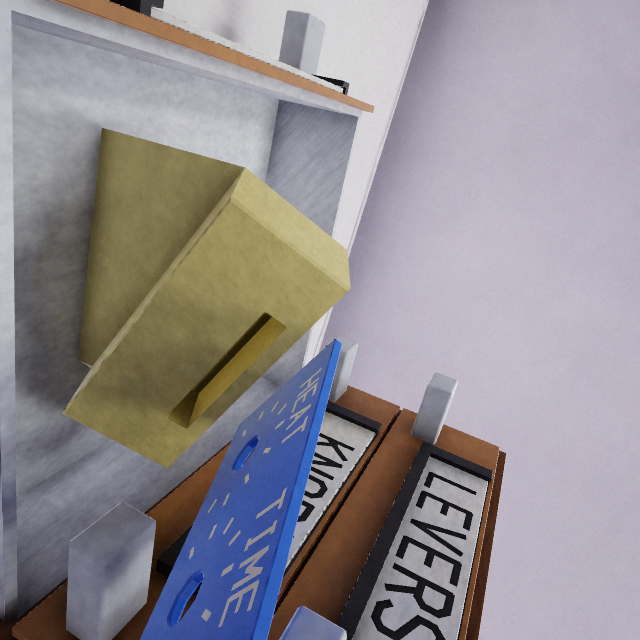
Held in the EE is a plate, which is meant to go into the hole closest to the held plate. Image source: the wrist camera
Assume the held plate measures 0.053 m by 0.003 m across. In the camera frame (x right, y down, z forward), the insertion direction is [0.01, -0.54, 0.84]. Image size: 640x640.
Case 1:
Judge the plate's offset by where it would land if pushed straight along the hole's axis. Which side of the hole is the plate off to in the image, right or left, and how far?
Right, 21.8 mm
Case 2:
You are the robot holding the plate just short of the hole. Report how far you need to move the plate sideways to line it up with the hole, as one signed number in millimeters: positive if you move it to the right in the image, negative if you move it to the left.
-21.8 mm
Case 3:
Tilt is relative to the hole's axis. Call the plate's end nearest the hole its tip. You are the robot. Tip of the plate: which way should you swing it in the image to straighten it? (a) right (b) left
b
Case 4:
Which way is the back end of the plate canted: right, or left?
It's canted left.
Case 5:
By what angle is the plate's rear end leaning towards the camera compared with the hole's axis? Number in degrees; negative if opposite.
0
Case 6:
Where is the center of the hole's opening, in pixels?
[222, 375]
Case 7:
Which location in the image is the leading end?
[287, 387]
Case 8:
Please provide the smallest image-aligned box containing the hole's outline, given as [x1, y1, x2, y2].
[165, 311, 287, 429]
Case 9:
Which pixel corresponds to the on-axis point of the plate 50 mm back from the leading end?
[240, 510]
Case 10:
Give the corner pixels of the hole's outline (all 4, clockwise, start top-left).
[265, 311], [287, 327], [186, 429], [165, 417]
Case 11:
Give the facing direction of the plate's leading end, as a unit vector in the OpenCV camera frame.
[0.17, -0.50, 0.85]
